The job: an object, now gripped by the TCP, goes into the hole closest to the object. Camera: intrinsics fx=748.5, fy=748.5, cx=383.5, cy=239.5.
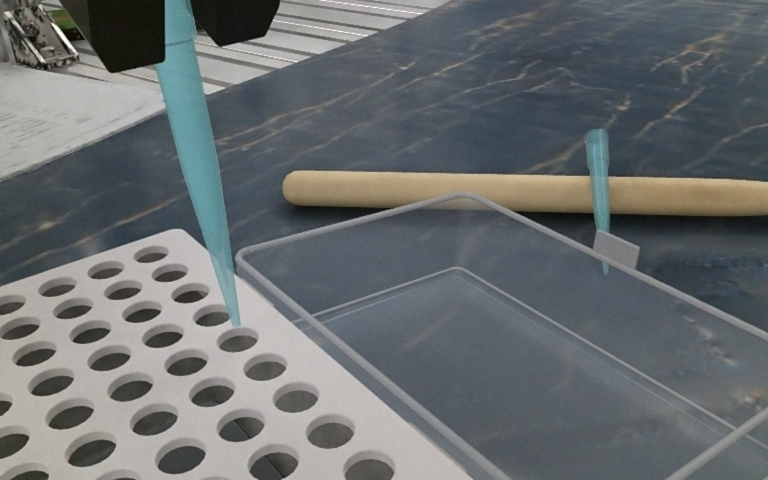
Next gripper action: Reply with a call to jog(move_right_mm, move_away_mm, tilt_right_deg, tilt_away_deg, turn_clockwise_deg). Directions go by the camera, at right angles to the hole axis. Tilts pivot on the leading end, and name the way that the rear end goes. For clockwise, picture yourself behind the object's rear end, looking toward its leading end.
jog(-0.2, -0.2, 4, -7, 0)
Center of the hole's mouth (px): [237, 339]
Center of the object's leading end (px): [236, 325]
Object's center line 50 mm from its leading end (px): [175, 59]
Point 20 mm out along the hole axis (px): [223, 248]
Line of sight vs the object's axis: 62 degrees
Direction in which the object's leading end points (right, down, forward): [0.12, 0.91, 0.40]
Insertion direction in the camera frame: [0.03, 0.87, 0.49]
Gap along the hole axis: 3.1 mm
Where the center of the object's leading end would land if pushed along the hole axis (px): [238, 338]
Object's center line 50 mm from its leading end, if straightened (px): [196, 65]
